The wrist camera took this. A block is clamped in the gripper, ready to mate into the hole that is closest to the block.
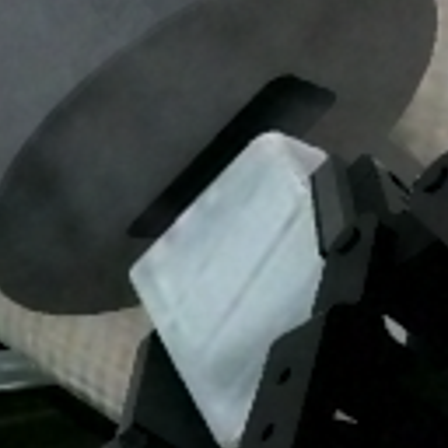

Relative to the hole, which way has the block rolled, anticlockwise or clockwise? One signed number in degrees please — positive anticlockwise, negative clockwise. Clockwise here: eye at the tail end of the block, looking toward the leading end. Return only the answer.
-1

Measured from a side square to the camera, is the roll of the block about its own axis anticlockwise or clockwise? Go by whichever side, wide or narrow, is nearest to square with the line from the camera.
anticlockwise

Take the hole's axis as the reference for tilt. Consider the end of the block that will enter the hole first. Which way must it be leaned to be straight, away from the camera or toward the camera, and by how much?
Toward the camera, 9°

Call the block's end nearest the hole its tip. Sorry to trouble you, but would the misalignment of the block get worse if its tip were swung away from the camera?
Yes

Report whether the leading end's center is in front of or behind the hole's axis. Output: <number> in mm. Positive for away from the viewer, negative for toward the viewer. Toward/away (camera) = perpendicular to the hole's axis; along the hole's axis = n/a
0
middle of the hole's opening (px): (233, 165)
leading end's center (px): (225, 214)
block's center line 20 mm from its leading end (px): (266, 278)
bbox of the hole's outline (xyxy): [118, 69, 343, 240]
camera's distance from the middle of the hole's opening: 19.5 cm
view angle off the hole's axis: 65°
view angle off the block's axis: 59°
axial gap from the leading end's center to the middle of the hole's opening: 9 mm
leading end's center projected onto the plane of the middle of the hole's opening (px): (205, 185)
